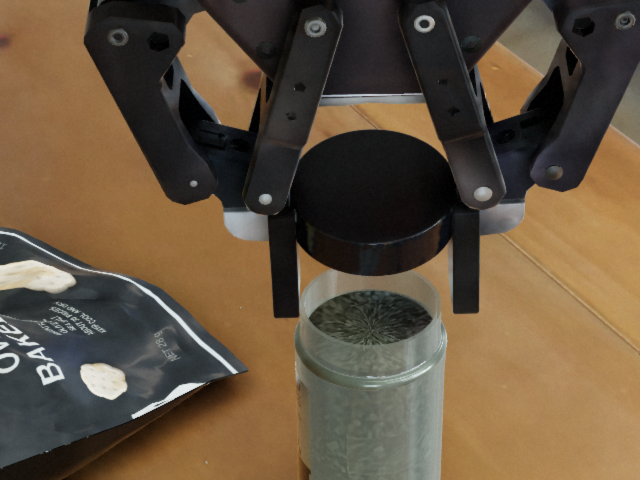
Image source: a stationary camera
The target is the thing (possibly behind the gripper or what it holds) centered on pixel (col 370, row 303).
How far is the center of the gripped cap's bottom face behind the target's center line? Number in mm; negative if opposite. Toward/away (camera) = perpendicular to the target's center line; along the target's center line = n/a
-7
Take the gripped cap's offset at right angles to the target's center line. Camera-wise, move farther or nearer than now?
Farther
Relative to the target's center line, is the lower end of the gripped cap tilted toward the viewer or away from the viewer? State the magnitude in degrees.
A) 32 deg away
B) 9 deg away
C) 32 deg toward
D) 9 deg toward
B
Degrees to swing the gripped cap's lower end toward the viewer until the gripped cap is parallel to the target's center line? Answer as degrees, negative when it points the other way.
9
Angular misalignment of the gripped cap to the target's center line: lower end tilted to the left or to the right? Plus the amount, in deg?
0 deg
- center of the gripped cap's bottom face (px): (372, 217)
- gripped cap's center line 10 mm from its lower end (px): (372, 190)
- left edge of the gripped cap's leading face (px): (289, 216)
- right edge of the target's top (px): (442, 303)
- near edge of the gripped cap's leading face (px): (372, 277)
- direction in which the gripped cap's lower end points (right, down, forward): [0.02, 0.71, 0.71]
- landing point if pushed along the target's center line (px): (372, 318)
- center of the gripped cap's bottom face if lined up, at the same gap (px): (371, 202)
